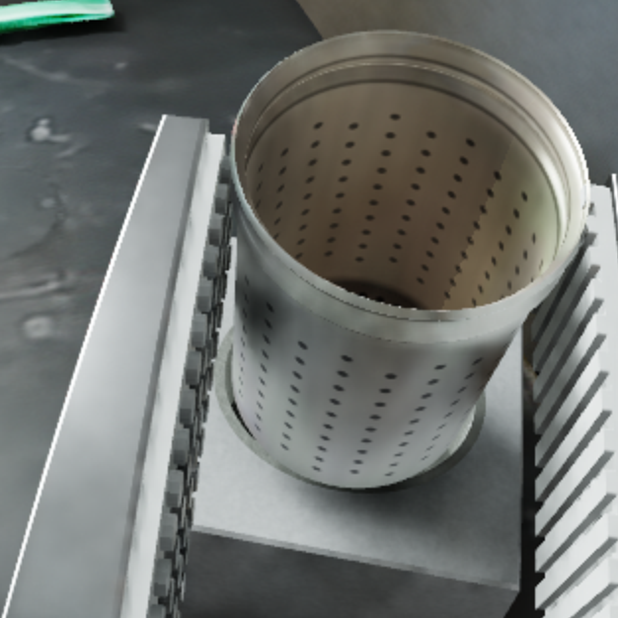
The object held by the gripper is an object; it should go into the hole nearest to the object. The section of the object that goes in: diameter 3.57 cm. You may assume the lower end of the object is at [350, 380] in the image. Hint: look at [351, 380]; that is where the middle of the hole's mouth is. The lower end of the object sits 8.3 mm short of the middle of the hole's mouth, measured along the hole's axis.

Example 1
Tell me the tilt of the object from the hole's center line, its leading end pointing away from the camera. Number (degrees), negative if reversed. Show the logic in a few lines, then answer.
If it were straight, the object would be seen about 43° from end-on
It's seen about 27° from end-on
Its top leans 43 - 27 = 16° toward the camera, so its leading end points away from the camera
=> 16
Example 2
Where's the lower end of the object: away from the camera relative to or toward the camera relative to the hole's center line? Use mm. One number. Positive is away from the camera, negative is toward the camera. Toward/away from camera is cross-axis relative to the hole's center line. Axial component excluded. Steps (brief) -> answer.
Leading end at [350, 380], hole at [351, 380]
Gap along the axis ≈ 8.3 mm
Pushed straight in, it lands at [342, 415]
Its miss has a component of 35.9 px toward the camera
Scale that way ≈ 4.69 px/mm
Offset = 35.9 / 4.69 = 7.7 mm
=> -7.7
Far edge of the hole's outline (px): [370, 296]
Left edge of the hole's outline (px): [228, 352]
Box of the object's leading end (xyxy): [233, 280, 464, 491]
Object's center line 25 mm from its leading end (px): [375, 295]
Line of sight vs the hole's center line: 43°
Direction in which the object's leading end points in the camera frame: [-0.08, 0.32, 0.94]
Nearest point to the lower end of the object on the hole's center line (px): [359, 345]
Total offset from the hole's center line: 7.7 mm
